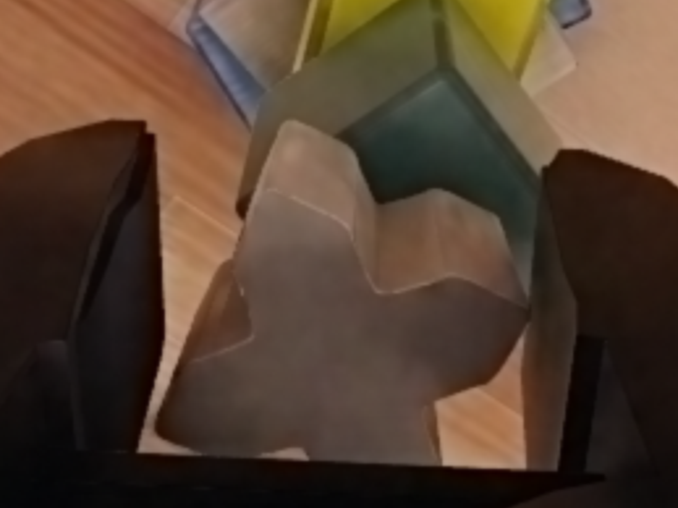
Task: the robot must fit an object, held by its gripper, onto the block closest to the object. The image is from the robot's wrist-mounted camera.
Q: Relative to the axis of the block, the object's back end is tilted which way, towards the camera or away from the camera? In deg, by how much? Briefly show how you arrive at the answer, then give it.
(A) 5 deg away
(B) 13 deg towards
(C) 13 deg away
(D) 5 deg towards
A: If it were straight, the object would be seen about 33° from end-on
It's seen about 20° from end-on
Its back end leans 33 - 20 = 13° towards the camera, so its leading end points away from the camera
Final answer: B

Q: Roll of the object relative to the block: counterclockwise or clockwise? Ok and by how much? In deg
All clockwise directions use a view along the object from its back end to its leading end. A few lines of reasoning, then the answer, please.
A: Across its leading end, its midline runs from (237, 220) to (451, 315)
Matched to the block, that would run from (273, 177) to (415, 355)
So it's rolled about 28° counterclockwise
Final answer: 28 deg counterclockwise

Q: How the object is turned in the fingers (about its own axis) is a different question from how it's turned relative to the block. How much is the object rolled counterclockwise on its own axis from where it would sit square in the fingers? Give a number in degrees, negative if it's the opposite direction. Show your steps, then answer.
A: Across its leading end, its midline runs from (237, 220) to (451, 315)
Square in the fingers, that would run from (228, 264) to (463, 273)
So it's rolled about 23° clockwise
Final answer: -23

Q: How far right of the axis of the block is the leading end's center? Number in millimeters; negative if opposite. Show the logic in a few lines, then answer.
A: Leading end at (345, 268), block at (416, 239)
Gap along the axis ≈ 6.2 mm
Pushed straight on, it lands at (346, 237)
Its miss has a component of 70.1 px left
Scale that way ≈ 9.19 px/mm
Offset = 70.1 / 9.19 = 7.6 mm
Final answer: -7.6
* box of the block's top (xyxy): [227, 64, 604, 387]
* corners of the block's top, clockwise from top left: (227, 213), (449, 64), (604, 264), (389, 387)
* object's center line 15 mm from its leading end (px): (342, 325)
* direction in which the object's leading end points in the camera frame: [0.04, -0.29, 0.96]
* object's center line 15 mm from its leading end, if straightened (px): (341, 358)
